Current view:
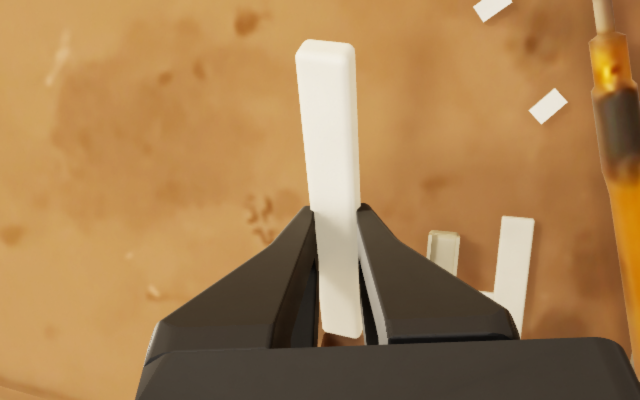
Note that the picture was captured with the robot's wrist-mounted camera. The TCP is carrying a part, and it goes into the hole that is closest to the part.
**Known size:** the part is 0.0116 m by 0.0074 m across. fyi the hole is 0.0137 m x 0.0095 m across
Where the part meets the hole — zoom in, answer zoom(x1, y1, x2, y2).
zoom(240, 190, 450, 400)
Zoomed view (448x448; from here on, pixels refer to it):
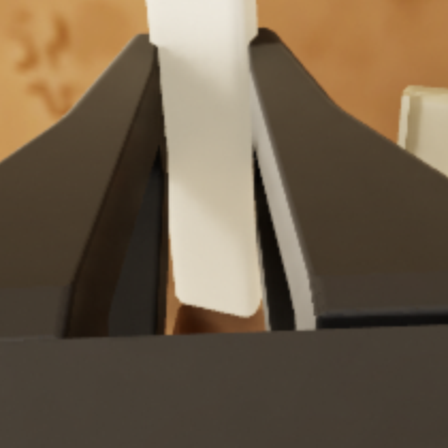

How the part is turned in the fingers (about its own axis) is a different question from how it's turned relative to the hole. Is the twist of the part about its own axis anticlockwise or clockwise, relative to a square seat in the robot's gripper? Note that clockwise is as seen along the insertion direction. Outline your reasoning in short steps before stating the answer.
Across its leading end, its midline runs from x=181, y=285 to x=262, y=303
Square in the fingers, that would run from x=179, y=296 to x=263, y=292
So it's rolled about 18° clockwise
=> clockwise

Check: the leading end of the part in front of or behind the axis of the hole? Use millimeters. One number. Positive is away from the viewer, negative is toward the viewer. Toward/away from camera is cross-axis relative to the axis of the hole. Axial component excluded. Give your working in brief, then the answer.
Leading end at x=221, y=294, hole at x=220, y=331
Gap along the axis ≈ 13.2 mm
Pushed straight in, it lands at x=223, y=351
Its miss has a component of 19.8 px toward the viewer
Scale that way ≈ 5.81 px/mm
Offset = 19.8 / 5.81 = 3.4 mm
=> -3.4

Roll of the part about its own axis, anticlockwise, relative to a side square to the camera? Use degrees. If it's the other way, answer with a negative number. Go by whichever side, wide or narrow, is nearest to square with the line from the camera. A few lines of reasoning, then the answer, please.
Across its leading end, its midline runs from x=181, y=285 to x=262, y=303
Square to the camera, that would run from x=179, y=297 to x=263, y=291
So it's rolled about 20° clockwise
=> -20

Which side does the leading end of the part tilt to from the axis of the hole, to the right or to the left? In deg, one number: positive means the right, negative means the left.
1

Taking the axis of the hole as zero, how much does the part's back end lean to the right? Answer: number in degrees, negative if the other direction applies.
-1

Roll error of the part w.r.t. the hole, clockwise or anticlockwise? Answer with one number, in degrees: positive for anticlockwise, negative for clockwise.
-7

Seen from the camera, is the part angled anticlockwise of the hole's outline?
No
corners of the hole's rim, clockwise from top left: x=180, y=299, x=272, y=311, x=263, y=365, x=167, y=352
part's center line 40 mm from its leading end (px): x=207, y=83
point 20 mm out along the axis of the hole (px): x=218, y=243
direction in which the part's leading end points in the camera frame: [0.07, 0.75, 0.66]
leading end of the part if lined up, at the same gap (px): x=219, y=274
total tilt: 1°
